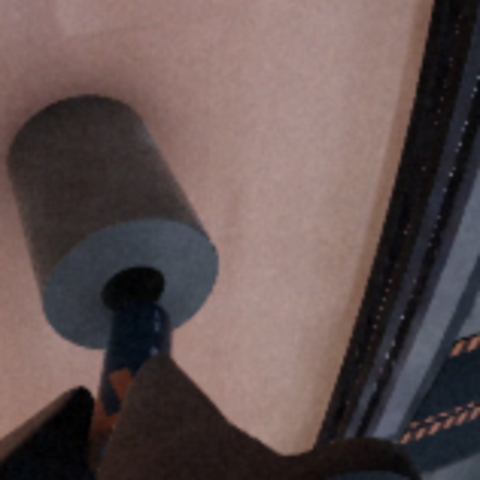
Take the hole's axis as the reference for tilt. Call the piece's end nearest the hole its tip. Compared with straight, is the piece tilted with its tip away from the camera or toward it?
It's tilted with its tip away from the camera.
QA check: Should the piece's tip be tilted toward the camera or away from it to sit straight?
The tip should be tilted 27° toward the camera.
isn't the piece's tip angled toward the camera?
no
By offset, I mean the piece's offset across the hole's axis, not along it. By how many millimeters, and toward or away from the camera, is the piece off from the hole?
7.9 mm away from the camera.
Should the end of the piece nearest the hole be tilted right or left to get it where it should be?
left
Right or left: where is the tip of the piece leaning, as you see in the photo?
right
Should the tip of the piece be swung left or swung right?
It should be swung left.
